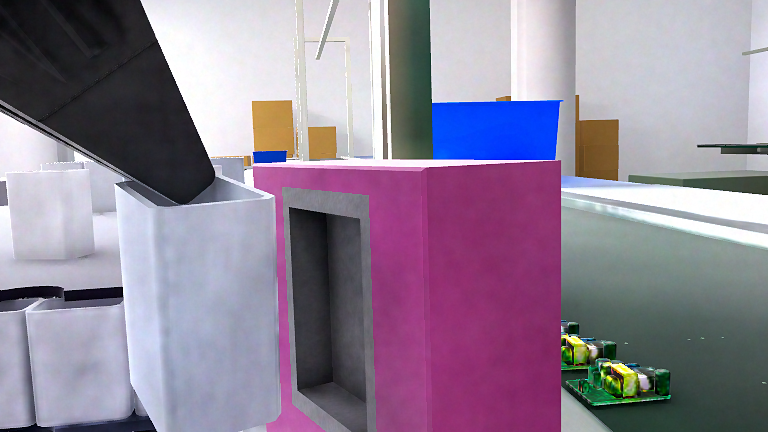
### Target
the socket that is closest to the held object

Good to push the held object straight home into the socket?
No. Turn the held object 6° anticlockwise, as seen from its rear end. Move the held object 0.0090 m toward the bottom of the picture and 0.0038 m toward the viewer. Then push it straight in.

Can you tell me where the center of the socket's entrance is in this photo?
(324, 315)

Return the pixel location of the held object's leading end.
(250, 287)

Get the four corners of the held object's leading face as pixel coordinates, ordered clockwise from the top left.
(220, 174), (278, 196), (284, 415), (228, 357)

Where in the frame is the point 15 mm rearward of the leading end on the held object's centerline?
(184, 299)

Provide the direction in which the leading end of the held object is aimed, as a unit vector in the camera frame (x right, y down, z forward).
[0.84, -0.11, 0.53]

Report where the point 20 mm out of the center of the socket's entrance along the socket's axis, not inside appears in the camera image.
(242, 329)

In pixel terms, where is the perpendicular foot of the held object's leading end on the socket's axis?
(261, 326)

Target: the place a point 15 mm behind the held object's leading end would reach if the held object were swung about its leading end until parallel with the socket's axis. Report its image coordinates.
(183, 297)

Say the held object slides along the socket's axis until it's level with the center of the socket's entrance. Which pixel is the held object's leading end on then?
(312, 278)
